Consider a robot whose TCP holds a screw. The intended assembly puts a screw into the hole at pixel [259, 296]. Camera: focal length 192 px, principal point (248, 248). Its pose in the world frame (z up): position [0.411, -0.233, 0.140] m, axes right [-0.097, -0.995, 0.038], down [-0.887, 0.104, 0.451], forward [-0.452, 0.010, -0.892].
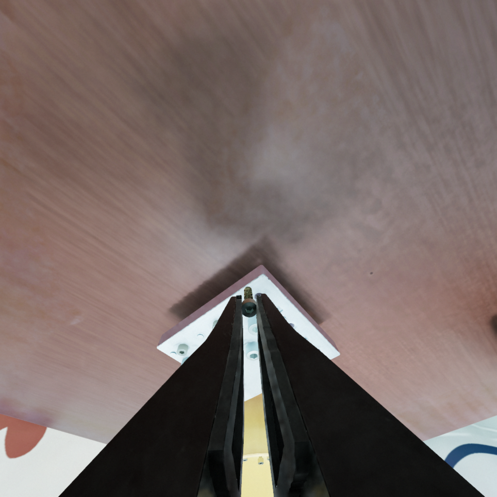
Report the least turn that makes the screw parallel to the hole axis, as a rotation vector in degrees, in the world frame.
[-2, -15, 0]
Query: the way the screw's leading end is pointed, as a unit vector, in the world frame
[-0.27, 0.03, -0.96]
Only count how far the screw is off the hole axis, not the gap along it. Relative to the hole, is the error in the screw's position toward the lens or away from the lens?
Toward the lens
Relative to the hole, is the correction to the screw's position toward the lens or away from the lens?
Away from the lens
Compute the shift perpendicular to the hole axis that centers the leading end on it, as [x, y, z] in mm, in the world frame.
[-16.6, -6.8, 0.0]
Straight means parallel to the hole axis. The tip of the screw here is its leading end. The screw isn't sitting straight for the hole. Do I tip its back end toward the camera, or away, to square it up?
Away
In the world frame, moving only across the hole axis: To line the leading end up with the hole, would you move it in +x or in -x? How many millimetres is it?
-x, 16.6 mm
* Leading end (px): (247, 289)
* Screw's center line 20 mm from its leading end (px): (249, 305)
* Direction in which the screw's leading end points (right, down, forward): [-0.04, -0.19, 0.98]
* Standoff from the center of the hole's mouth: 11.3 mm
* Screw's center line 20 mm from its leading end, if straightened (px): (249, 314)
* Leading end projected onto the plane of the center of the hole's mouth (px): (247, 278)
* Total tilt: 16°
